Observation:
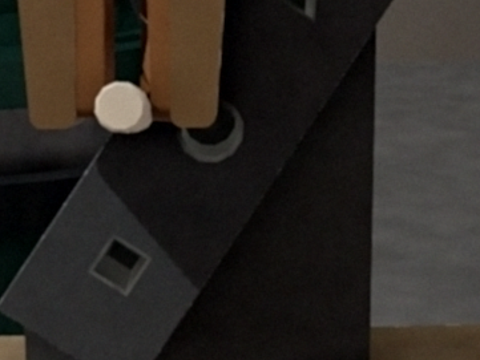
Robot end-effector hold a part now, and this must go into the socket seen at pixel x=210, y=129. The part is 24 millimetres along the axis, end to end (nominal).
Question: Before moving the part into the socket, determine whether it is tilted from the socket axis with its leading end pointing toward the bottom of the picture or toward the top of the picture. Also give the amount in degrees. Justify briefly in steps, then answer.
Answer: Leading end at [132, 109]
20 mm back along its center line: [122, 107]
If it were straight, that would be at [124, 124]
The difference has a component of 16.6 px toward the top of the picture
At about 10.45 px/mm, that's 16.6 / 10.45 = 1.6 mm
Its tail end leans asin(1.6 / 20) = 5° that way, so its leading end points toward the bottom of the picture
Answer: Down, 5°

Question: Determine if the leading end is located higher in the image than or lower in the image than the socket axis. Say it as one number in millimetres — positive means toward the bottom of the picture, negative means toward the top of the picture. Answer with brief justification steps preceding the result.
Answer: Leading end at [132, 109], socket at [210, 129]
Gap along the axis ≈ 0.7 mm
Pushed straight in, it lands at [133, 109]
Its miss has a component of 20.5 px toward the top of the picture
Scale that way ≈ 9.25 px/mm
Offset = 20.5 / 9.25 = 2.2 mm
Answer: -2.2

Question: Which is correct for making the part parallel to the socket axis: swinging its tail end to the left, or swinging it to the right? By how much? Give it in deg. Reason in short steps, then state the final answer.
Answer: Leading end at [132, 109]
20 mm back along its center line: [122, 107]
If it were straight, that would be at [124, 124]
The difference has a component of 1.4 px to the left
At about 10.61 px/mm, that's 1.4 / 10.61 = 0.1 mm
Its tail end leans asin(0.1 / 20) = 0° that way
Answer: 0°

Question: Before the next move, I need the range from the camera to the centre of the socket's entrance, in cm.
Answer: 18.6 cm

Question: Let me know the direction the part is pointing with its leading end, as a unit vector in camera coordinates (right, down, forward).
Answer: [-0.11, 0.00, 0.99]

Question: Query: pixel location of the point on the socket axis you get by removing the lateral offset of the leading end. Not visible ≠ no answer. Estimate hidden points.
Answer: [210, 129]
